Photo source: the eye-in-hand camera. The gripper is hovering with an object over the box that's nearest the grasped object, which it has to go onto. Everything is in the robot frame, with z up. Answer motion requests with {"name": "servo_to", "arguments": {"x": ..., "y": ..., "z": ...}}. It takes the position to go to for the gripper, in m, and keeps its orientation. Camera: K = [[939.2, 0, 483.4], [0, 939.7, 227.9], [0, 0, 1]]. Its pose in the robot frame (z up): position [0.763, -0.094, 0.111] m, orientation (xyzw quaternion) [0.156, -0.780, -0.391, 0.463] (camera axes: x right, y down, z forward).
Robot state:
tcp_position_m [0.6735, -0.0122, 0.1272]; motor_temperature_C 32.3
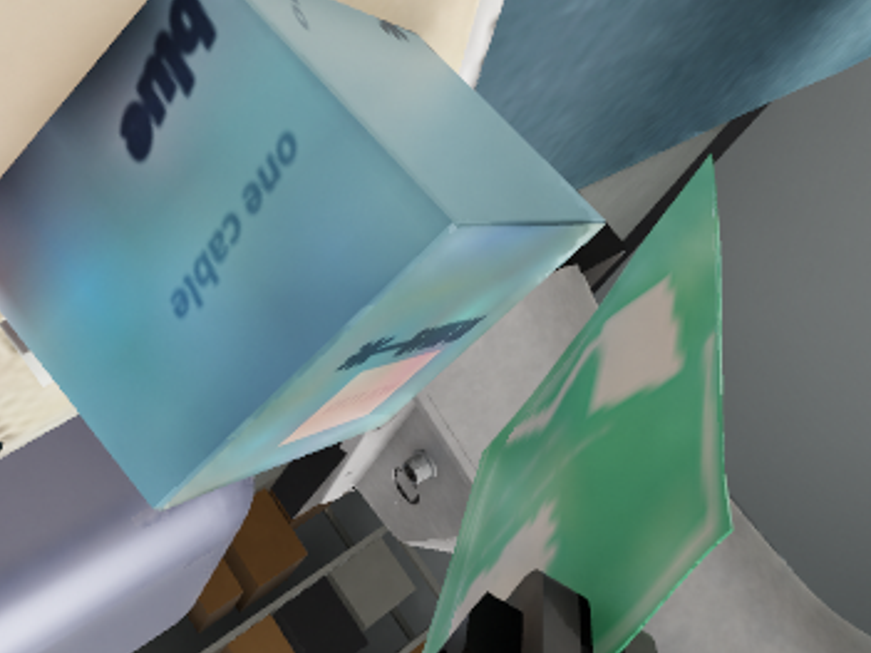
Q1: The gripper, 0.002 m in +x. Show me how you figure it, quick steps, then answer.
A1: Now at [0.6735, -0.0122, 0.1272]
Move by [0.0020, 0.0000, 0.0000]
x: 0.6735 + 0.0020 = 0.6755
y: -0.0122 + 0.0000 = -0.0122
z: 0.1272 + 0.0000 = 0.1272
Answer: {"name": "servo_to", "arguments": {"x": 0.6755, "y": -0.0122, "z": 0.1272}}
